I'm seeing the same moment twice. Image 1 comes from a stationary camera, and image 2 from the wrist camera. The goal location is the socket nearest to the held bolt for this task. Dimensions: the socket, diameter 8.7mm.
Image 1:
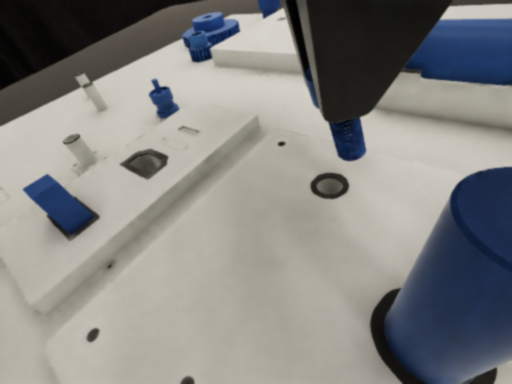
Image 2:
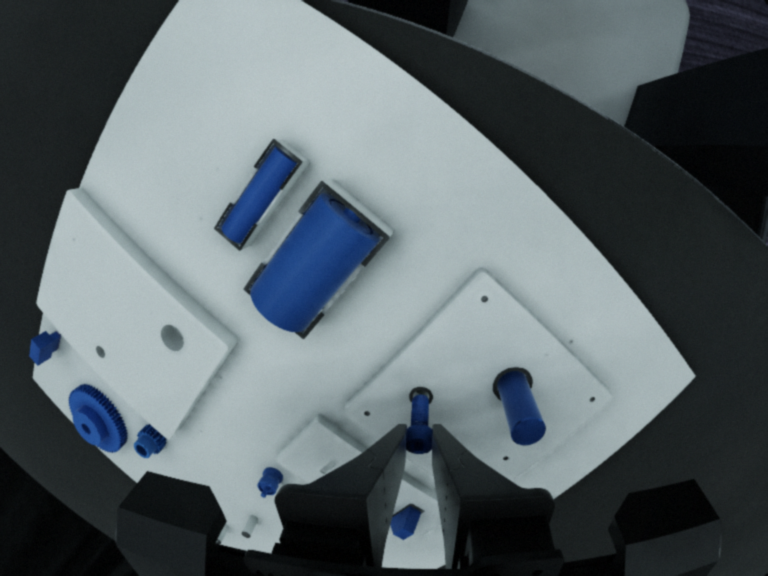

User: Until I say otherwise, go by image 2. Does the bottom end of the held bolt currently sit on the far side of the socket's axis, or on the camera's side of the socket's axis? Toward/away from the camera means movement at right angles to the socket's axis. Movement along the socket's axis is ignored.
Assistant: Camera's side
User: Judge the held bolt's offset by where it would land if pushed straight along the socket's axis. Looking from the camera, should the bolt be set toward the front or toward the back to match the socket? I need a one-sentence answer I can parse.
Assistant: It should be set toward the back.
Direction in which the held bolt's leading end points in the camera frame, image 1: [0.42, 0.61, 0.67]
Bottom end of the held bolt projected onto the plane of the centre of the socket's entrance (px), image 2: [421, 386]
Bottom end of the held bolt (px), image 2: [420, 400]
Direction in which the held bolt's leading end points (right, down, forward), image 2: [0.08, -0.53, 0.84]
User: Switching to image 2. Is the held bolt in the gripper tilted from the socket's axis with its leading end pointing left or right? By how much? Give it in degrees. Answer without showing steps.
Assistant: Left, 1.4°
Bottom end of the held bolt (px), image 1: [351, 152]
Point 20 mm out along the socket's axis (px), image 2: [419, 419]
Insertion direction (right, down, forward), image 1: [0.18, 0.69, 0.70]
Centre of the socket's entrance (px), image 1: [329, 185]
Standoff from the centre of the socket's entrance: 12.7 mm
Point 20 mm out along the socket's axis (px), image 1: [331, 136]
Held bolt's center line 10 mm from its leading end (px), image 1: [345, 126]
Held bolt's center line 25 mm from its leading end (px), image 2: [419, 440]
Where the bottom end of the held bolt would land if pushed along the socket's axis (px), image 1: [348, 181]
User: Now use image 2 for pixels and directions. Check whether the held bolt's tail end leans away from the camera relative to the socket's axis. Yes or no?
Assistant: Yes
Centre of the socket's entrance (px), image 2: [421, 396]
